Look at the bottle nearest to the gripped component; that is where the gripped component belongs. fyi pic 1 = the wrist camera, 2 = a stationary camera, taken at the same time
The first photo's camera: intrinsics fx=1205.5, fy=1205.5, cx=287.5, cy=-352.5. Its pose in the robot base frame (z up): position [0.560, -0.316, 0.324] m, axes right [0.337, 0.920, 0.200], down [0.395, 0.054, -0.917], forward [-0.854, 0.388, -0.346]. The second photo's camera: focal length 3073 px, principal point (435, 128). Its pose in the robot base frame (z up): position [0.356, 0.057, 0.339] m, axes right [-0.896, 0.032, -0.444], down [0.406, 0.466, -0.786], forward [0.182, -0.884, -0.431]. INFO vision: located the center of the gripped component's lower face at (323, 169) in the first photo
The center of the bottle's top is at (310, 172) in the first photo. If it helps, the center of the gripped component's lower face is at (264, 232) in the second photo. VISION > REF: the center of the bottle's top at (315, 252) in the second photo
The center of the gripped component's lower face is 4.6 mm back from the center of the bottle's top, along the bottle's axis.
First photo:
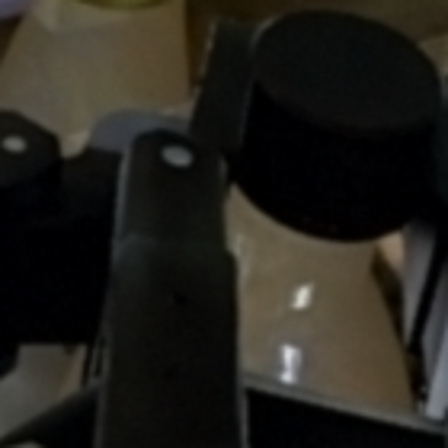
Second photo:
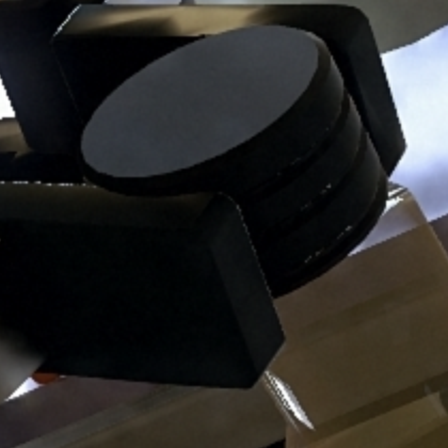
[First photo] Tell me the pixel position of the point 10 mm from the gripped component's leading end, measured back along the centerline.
(337, 112)

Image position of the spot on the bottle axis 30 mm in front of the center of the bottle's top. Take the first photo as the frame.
(353, 13)

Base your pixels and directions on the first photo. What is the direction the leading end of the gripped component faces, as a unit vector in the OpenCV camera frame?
[-0.20, 0.95, 0.25]

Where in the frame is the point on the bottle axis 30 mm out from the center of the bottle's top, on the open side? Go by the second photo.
(184, 35)

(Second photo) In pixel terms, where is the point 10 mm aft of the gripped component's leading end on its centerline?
(229, 159)

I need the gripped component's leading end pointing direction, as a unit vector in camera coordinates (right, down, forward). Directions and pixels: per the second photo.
[0.36, 0.80, 0.48]

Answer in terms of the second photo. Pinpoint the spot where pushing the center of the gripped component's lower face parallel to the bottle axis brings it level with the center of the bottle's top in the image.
(284, 264)

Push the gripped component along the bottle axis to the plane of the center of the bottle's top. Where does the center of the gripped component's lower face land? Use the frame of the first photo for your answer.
(317, 192)

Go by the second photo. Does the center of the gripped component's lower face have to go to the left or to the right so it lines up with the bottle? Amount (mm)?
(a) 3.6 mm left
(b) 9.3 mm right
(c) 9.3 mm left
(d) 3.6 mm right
d

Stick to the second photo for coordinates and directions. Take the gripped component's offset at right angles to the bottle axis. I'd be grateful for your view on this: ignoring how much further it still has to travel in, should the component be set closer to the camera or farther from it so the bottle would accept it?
closer

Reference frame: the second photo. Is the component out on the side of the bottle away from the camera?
Yes

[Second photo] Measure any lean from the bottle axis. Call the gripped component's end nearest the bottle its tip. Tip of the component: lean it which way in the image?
Right

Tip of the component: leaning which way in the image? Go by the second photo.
Left

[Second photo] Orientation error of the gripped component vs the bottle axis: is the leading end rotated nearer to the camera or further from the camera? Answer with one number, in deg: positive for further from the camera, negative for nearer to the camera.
+3
